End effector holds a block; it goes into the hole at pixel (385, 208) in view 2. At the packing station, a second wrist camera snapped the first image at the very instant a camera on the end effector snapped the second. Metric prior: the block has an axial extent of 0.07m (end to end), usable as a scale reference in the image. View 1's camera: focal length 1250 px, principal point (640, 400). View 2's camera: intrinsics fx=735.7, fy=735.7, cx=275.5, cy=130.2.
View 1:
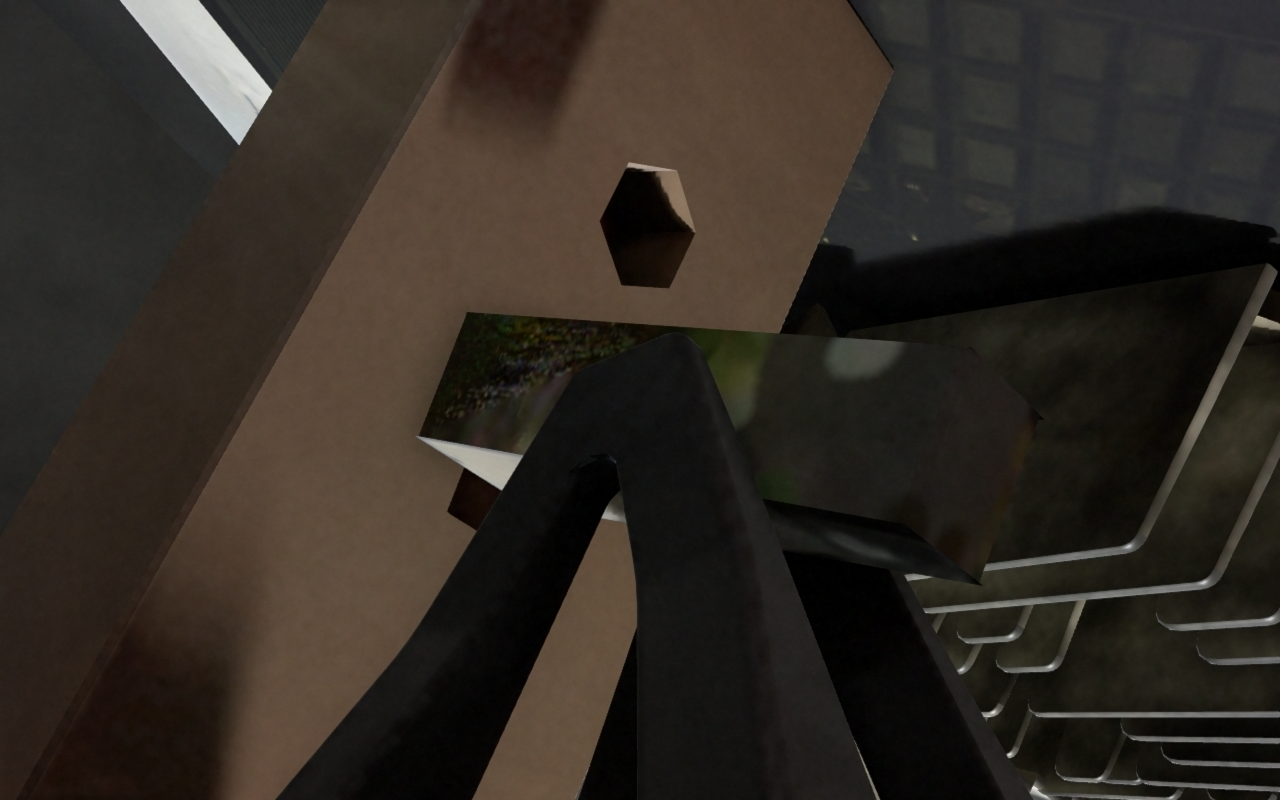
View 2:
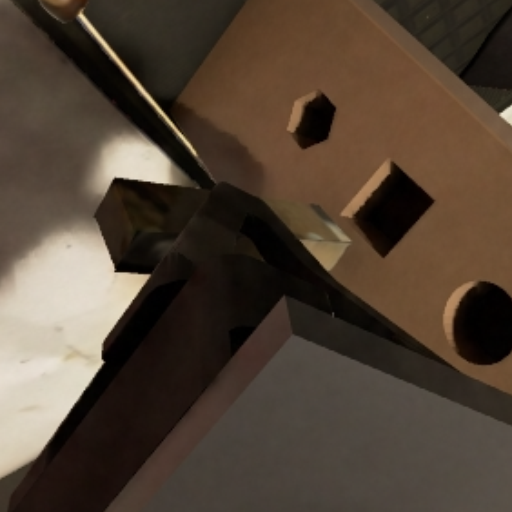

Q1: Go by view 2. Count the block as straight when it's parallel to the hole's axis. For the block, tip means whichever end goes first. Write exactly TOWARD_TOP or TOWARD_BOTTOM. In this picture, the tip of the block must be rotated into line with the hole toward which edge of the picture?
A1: TOWARD_BOTTOM
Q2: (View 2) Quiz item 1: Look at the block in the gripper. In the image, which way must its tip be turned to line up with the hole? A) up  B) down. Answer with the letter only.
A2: B
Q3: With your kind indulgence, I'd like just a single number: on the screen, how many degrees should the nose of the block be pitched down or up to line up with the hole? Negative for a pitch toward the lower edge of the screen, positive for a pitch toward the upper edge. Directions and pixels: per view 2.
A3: -3°
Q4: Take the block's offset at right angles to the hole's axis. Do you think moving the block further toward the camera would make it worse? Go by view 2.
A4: No
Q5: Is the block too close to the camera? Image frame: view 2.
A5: No.
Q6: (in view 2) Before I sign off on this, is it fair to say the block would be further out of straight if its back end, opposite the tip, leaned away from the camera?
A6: Yes
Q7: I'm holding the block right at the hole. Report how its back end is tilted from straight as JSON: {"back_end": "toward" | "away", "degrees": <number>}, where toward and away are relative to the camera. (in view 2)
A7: {"back_end": "away", "degrees": 3}
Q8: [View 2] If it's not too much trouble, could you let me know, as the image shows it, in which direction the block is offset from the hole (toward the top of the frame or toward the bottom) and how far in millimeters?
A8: Toward the bottom of the frame, 15.1 mm
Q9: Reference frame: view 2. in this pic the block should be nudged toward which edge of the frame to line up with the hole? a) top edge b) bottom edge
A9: a
